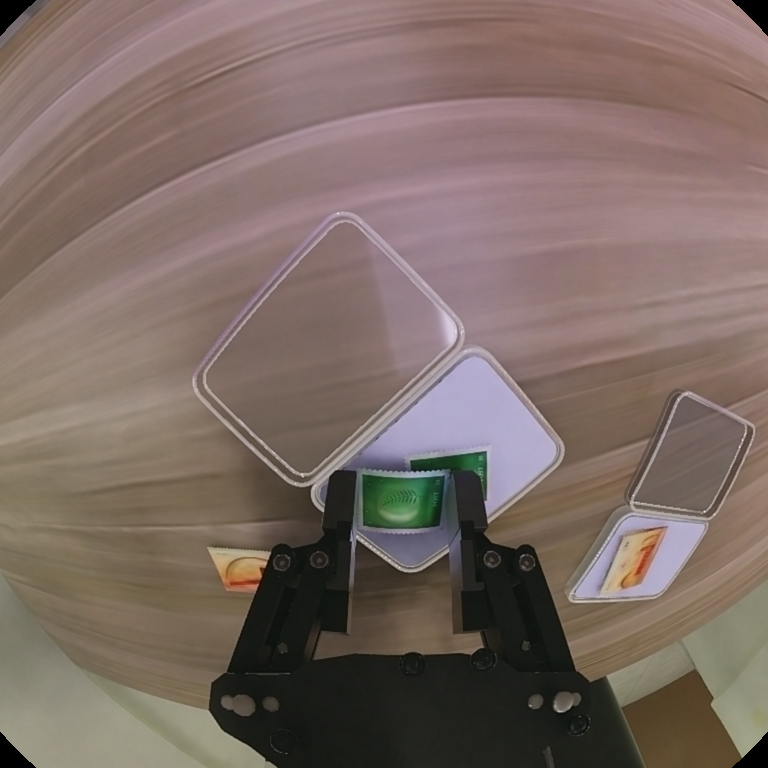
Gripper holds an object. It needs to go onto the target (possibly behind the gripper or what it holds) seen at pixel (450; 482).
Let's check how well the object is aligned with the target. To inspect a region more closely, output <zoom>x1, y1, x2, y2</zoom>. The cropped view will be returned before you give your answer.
<zoom>220, 330, 540, 650</zoom>
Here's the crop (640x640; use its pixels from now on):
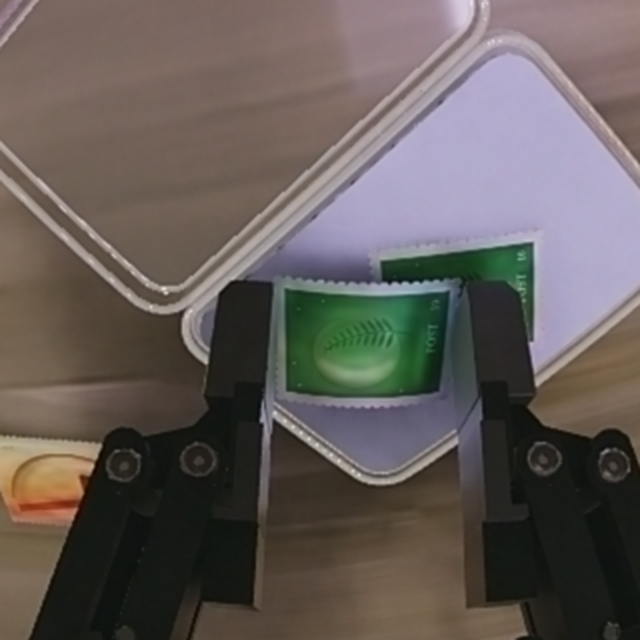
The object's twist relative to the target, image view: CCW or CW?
CW
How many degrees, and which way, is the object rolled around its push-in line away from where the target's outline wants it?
8° clockwise.
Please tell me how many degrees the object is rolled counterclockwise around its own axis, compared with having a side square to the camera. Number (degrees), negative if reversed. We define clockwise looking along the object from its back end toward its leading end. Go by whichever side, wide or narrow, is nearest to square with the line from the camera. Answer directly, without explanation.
-4
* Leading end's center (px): (365, 341)
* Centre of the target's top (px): (460, 304)
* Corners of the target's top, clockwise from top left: (367, 250), (544, 229), (543, 350), (380, 371)
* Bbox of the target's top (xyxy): [367, 229, 544, 371]
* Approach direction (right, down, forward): [0.02, -0.26, 0.96]
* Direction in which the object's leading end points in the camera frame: [0.02, -0.26, 0.97]
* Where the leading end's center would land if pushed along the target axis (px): (364, 320)
